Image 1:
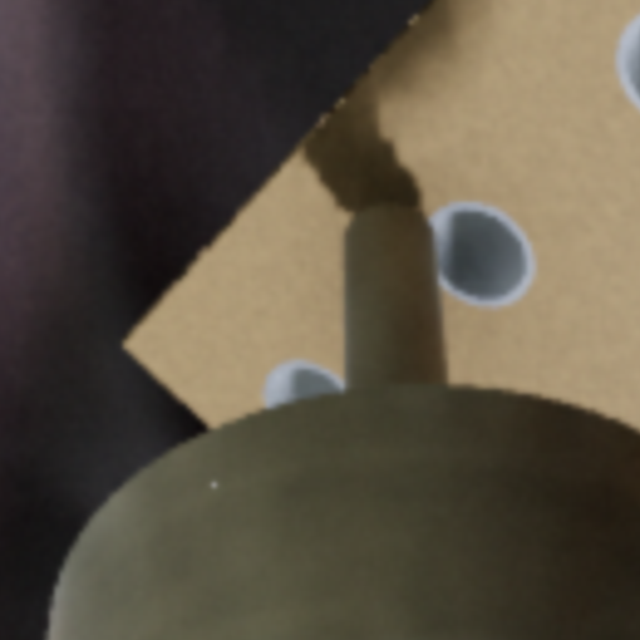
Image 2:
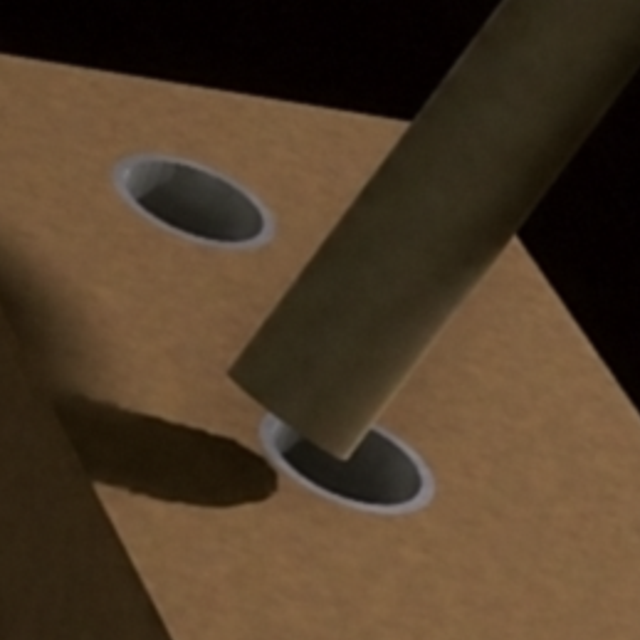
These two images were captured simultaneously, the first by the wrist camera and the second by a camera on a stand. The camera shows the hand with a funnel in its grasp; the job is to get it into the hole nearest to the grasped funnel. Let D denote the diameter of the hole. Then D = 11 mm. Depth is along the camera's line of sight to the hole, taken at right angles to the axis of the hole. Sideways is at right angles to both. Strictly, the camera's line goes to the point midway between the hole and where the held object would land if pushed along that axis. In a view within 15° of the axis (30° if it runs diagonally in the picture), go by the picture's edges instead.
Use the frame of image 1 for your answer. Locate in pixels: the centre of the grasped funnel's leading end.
[389, 242]
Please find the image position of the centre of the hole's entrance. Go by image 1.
[477, 255]
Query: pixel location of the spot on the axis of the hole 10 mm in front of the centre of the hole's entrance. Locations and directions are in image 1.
[442, 302]
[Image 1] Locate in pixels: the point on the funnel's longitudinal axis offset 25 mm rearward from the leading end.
[398, 399]
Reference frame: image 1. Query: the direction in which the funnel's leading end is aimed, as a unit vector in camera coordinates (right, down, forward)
[0.00, -0.63, 0.78]
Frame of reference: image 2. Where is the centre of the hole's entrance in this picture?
[347, 458]
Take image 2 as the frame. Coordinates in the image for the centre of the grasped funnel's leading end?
[286, 415]
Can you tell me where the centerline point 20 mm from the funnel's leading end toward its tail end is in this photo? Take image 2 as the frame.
[464, 177]
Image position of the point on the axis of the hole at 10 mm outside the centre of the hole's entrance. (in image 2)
[399, 339]
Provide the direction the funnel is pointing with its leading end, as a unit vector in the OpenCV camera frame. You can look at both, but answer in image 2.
[-0.60, 0.80, 0.03]
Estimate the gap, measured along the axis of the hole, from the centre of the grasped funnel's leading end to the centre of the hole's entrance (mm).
5
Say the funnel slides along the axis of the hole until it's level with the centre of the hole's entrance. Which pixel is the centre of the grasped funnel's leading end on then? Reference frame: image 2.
[261, 474]
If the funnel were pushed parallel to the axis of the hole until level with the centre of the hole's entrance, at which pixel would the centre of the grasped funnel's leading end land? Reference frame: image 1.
[407, 221]
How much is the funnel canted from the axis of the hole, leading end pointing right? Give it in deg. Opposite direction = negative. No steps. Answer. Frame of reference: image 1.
-24
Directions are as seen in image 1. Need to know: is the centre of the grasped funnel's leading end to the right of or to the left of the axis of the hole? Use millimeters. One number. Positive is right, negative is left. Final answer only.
-8
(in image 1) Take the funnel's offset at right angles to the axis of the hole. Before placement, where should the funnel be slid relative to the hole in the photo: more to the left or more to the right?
It should be slid more to the right.
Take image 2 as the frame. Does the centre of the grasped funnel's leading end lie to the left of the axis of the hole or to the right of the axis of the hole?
Left
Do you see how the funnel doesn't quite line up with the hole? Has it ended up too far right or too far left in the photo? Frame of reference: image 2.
It's ended up too far left.
